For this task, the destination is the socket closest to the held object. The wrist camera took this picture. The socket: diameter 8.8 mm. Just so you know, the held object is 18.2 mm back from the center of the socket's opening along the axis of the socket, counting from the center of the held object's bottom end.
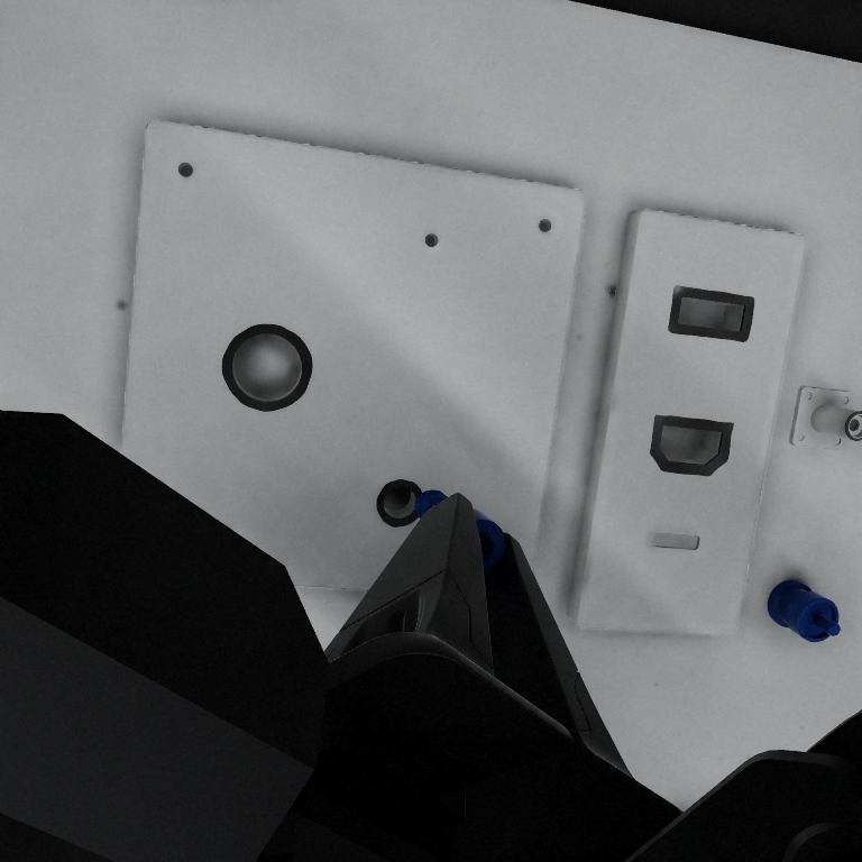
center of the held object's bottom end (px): (430, 504)
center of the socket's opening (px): (400, 503)
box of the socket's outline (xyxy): [383, 487, 416, 519]
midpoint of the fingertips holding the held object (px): (463, 523)
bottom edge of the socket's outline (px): (400, 519)
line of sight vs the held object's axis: 29°
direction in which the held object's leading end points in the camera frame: [-0.37, -0.24, 0.90]
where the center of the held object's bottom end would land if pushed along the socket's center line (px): (418, 488)
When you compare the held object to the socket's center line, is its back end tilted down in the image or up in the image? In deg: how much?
Can't tell exactly from this view: probably between 18° up and 12° down. I'd look again from closer, or from another side.
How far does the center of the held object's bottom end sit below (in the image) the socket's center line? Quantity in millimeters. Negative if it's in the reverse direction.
-3.8
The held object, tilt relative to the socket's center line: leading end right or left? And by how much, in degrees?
Can't tell exactly from this view: somewhere between 22° left and 9° right. I'd look again from closer, or from another side.
